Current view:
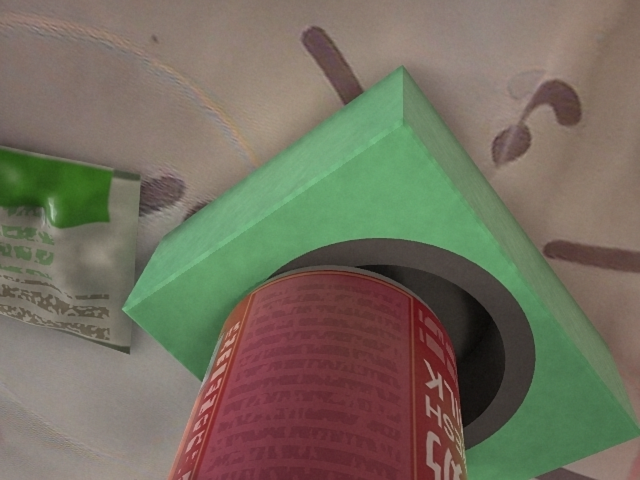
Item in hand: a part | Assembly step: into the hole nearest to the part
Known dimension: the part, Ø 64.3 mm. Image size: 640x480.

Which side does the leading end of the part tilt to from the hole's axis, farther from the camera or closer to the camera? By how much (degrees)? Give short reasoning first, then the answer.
Leading end at (335, 360)
30 mm back along its center line: (325, 444)
If it were straight, that would be at (325, 445)
The difference has a component of 0.8 px closer to the camera
At about 2.92 px/mm, that's 0.8 / 2.92 = 0.3 mm
Its rear end leans asin(0.3 / 30) = 1° that way, so its leading end points farther from the camera
Answer: farther, 1 degree
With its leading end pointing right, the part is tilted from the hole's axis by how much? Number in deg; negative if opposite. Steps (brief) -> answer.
Leading end at (335, 360)
30 mm back along its center line: (325, 444)
If it were straight, that would be at (325, 445)
The difference has a component of 0.5 px left
At about 4.22 px/mm, that's 0.5 / 4.22 = 0.1 mm
Its rear end leans asin(0.1 / 30) = 0° that way
Answer: 0
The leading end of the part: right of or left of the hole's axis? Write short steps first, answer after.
Leading end at (335, 360), hole at (381, 364)
Gap along the axis ≈ 0.4 mm
Pushed straight in, it lands at (336, 359)
Its miss has a component of 46.3 px left
Scale that way ≈ 3.65 px/mm
Offset = 46.3 / 3.65 = 12.7 mm
Answer: left
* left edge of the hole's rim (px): (263, 354)
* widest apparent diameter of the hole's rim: 242 px
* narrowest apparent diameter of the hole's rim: 182 px
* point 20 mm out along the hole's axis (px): (380, 419)
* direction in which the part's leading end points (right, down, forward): [0.10, -0.51, 0.85]
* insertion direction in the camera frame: [0.10, -0.52, 0.85]
